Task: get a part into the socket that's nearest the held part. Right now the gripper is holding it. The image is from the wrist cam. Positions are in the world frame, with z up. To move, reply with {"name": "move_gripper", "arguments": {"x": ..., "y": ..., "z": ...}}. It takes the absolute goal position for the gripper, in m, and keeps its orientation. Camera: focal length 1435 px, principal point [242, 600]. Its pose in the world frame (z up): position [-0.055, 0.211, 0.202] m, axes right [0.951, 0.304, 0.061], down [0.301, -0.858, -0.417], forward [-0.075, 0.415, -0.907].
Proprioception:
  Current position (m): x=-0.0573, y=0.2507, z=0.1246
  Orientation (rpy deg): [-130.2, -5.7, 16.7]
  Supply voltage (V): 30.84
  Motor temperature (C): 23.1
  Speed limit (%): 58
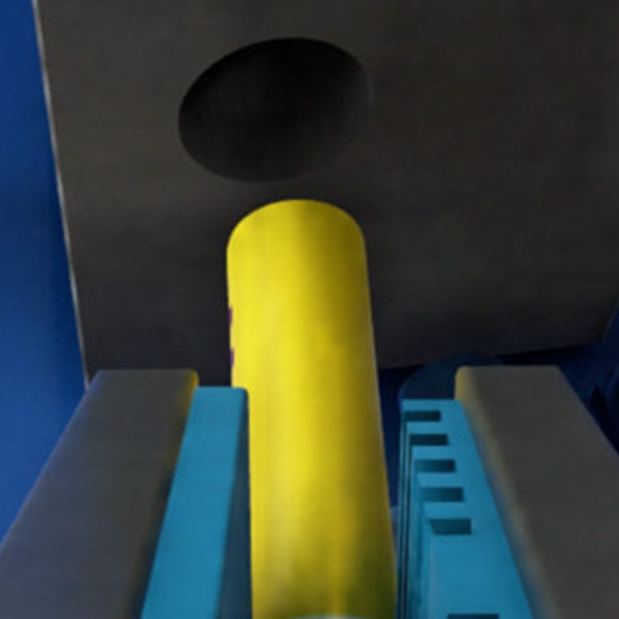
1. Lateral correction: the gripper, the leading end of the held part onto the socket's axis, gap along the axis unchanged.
{"name": "move_gripper", "arguments": {"x": -0.0576, "y": 0.2506, "z": 0.1287}}

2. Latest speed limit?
58%

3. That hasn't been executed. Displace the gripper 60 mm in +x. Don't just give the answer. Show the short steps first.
Now at x=-0.0573, y=0.2507, z=0.1246
Move by x=0.0600, y=0.0000, z=0.0000
x: -0.0573 + 0.0600 = 0.0027
y: 0.2507 + 0.0000 = 0.2507
z: 0.1246 + 0.0000 = 0.1246
Answer: {"name": "move_gripper", "arguments": {"x": 0.0027, "y": 0.2507, "z": 0.1246}}
